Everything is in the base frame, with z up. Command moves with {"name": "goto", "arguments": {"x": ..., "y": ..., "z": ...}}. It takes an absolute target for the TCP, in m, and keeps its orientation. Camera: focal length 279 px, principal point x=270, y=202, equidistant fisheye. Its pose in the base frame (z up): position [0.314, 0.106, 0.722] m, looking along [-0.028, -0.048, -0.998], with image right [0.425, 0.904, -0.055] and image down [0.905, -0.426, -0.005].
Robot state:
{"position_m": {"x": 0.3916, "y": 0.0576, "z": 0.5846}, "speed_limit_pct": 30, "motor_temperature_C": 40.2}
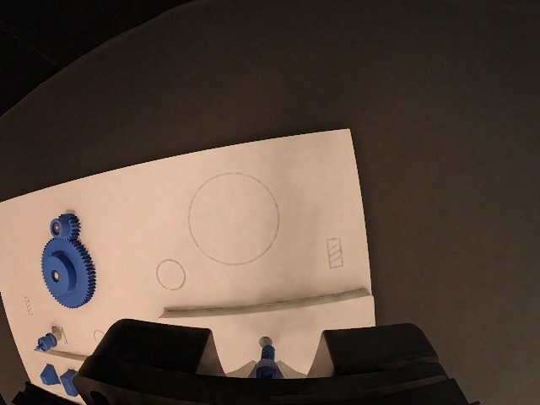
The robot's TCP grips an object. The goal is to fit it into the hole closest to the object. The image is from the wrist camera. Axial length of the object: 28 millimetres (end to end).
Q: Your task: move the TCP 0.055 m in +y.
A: {"name": "goto", "arguments": {"x": 0.3916, "y": 0.1126, "z": 0.5846}}
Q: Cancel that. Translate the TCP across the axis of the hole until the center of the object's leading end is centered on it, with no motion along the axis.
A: {"name": "goto", "arguments": {"x": 0.3897, "y": 0.0556, "z": 0.5846}}
